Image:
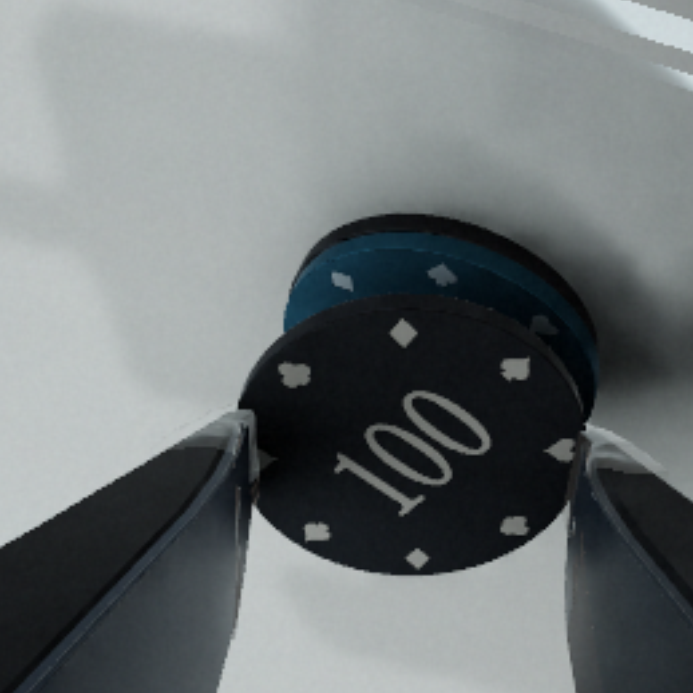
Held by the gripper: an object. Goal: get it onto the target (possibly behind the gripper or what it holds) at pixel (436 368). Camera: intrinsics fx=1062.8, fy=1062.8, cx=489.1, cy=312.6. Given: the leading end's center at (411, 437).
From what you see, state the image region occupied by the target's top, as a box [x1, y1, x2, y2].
[282, 248, 596, 465]
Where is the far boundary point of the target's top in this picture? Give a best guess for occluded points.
(406, 452)
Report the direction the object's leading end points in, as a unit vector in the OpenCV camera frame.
[-0.04, -0.56, 0.83]
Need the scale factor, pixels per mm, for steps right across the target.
8.4
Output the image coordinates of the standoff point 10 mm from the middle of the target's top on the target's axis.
(412, 434)
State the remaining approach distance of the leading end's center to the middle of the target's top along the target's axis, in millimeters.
11.4 mm
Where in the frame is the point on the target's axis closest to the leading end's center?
(409, 444)
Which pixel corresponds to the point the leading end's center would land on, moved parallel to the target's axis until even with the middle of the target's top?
(438, 360)
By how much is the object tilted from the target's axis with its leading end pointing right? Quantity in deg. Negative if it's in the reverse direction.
-11.5
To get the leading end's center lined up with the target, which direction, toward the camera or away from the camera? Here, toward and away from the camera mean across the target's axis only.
Away
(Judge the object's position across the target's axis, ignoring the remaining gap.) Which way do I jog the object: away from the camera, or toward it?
away
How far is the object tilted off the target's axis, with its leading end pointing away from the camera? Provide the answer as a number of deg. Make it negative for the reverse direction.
+16.9
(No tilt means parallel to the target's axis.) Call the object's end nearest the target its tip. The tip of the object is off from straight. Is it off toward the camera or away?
away
